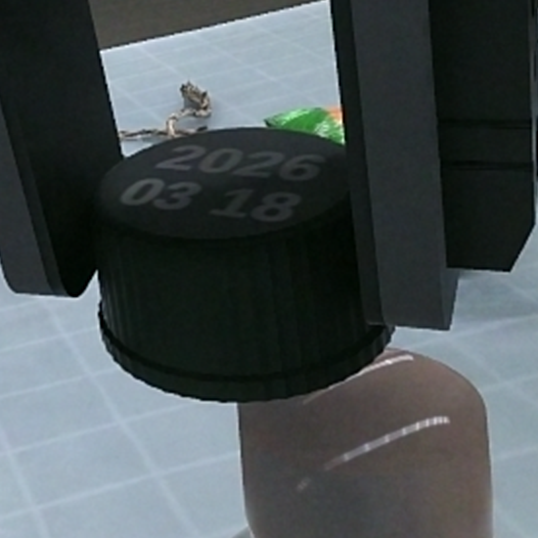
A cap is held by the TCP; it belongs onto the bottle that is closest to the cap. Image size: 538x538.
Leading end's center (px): [243, 317]
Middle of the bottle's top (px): [356, 404]
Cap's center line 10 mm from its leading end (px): [231, 236]
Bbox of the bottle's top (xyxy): [236, 343, 486, 476]
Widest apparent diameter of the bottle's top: 250 px
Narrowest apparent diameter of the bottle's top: 131 px

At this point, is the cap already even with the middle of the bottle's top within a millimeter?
No
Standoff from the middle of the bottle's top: 11.0 mm
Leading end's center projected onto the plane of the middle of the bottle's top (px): [253, 405]
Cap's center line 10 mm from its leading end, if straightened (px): [233, 234]

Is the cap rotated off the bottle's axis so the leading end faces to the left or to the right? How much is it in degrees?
1° right

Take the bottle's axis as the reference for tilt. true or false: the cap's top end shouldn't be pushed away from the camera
false

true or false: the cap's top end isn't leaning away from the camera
true

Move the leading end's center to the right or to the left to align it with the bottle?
Right

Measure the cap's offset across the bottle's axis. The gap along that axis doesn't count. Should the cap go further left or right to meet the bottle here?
right
